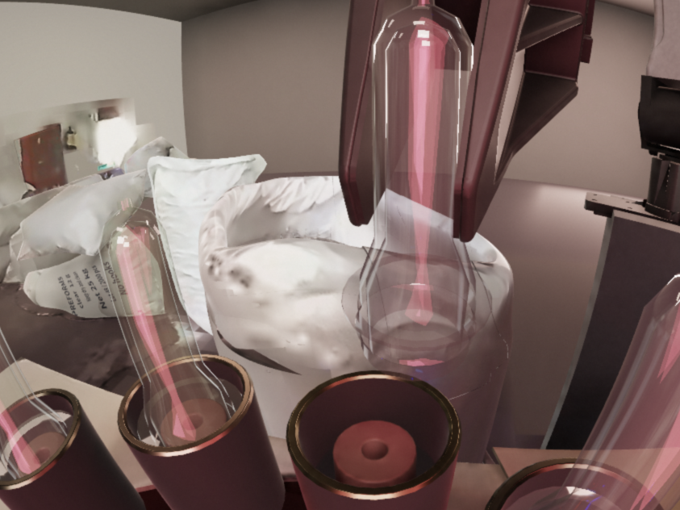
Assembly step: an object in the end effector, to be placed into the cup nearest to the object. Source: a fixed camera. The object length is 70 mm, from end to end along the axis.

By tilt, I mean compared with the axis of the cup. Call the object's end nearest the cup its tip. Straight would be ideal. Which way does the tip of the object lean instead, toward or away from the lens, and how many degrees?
Away from the lens, 11°

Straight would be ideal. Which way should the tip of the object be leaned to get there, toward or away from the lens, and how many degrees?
Toward the lens, 11°

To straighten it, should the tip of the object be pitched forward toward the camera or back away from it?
The tip should be pitched forward toward the camera.

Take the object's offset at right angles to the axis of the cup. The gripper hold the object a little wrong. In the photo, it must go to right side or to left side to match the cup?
Left side

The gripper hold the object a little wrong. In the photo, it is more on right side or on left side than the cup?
Right side

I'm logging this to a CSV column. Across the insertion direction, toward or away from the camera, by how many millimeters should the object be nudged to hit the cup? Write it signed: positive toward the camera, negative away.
14.7
